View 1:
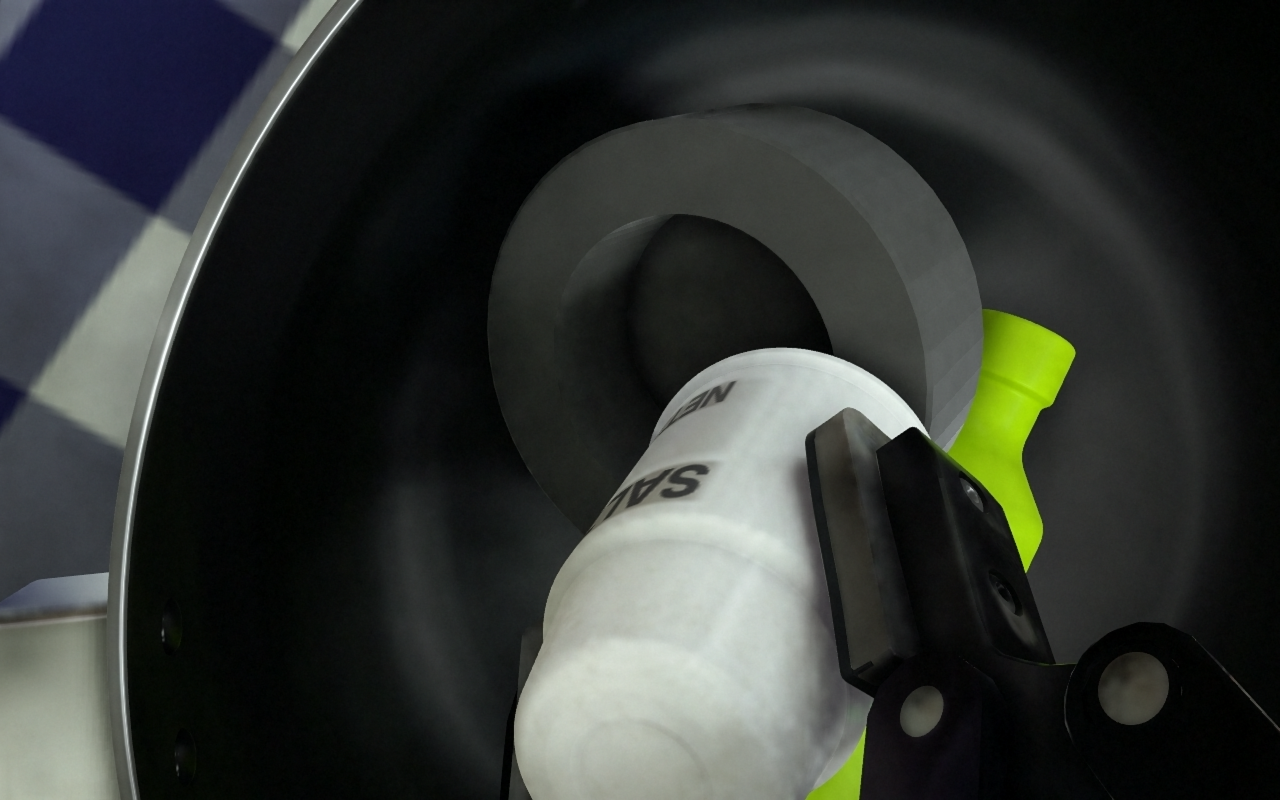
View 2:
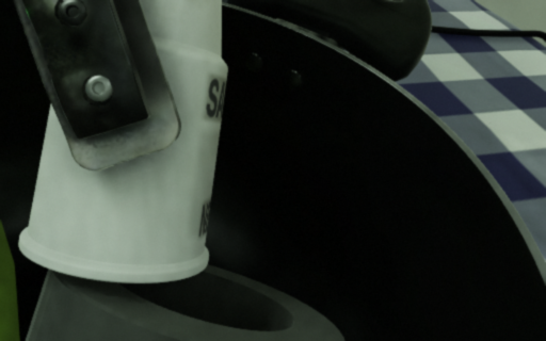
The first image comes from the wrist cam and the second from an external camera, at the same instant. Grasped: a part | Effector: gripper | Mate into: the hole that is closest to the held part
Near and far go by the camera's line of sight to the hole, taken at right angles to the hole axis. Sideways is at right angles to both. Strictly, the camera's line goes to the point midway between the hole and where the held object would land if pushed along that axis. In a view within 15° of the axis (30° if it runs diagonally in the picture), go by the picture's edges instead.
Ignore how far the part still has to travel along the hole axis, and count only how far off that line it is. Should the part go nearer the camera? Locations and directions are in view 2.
No

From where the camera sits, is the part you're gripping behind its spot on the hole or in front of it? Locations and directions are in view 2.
In front

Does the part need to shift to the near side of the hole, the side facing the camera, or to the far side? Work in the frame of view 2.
far

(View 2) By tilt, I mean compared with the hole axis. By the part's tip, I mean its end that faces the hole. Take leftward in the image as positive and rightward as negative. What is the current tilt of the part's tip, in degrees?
-8°

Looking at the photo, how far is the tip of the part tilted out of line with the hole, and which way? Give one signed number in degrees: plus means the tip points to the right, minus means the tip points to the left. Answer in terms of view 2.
8°

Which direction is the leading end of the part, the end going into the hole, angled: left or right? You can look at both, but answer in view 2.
right

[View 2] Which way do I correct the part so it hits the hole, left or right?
right

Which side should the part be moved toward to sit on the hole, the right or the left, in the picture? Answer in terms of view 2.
right

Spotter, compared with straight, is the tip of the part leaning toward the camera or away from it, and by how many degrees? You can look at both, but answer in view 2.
Away from the camera, 6°

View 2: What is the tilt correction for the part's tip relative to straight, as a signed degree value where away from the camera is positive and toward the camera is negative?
-6°
